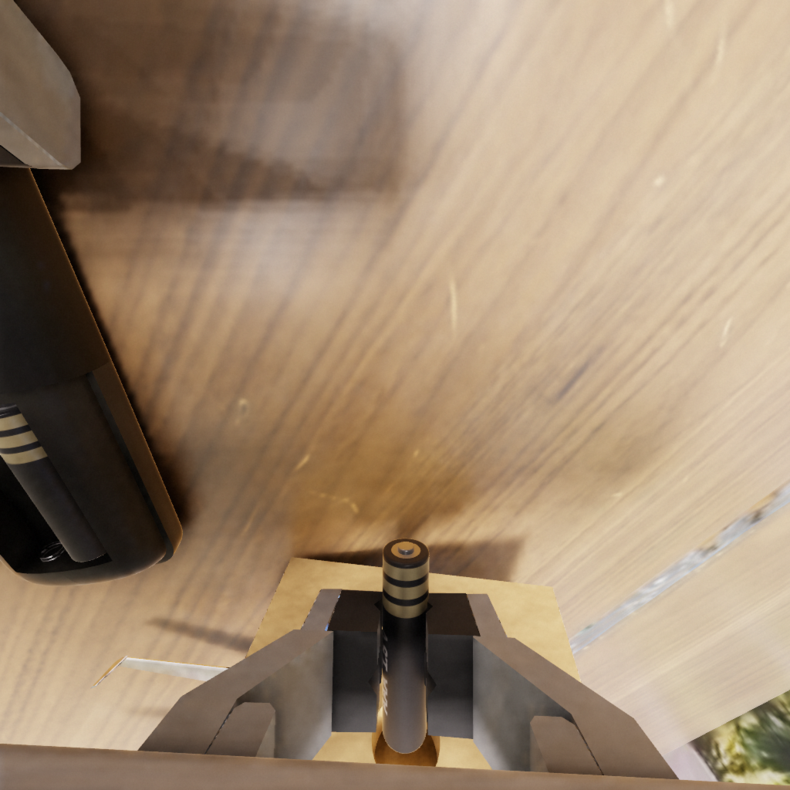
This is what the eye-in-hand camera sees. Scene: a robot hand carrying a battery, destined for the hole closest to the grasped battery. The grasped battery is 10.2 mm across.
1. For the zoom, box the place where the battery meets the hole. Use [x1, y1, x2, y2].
[290, 480, 600, 790]
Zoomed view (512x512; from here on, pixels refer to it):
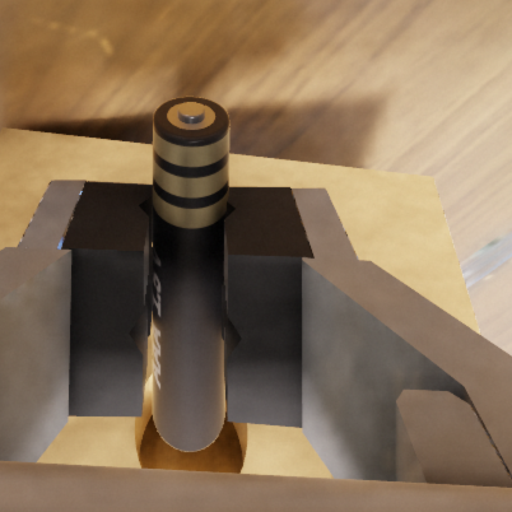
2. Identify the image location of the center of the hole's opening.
(191, 424)
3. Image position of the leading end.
(188, 410)
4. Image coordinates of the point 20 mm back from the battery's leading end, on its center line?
(189, 279)
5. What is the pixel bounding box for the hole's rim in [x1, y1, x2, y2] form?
[134, 353, 247, 511]
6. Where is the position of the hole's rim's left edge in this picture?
(134, 422)
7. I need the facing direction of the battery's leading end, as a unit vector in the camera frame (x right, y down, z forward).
[0.00, 1.00, 0.10]
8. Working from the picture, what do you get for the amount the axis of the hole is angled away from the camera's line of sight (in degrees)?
16.3
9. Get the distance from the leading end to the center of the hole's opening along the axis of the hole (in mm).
3.9
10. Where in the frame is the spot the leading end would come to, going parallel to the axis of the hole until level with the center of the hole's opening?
(188, 422)
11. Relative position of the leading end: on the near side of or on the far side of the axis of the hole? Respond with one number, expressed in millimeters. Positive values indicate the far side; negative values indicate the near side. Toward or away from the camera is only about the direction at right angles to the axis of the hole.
0.3
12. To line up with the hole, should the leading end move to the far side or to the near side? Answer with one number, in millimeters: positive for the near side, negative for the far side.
0.3
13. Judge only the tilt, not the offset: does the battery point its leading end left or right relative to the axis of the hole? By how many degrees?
0.3° left
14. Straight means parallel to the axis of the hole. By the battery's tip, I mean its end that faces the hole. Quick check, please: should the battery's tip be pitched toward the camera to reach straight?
No
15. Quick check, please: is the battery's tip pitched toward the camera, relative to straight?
Yes
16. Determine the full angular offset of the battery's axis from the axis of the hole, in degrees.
21.9
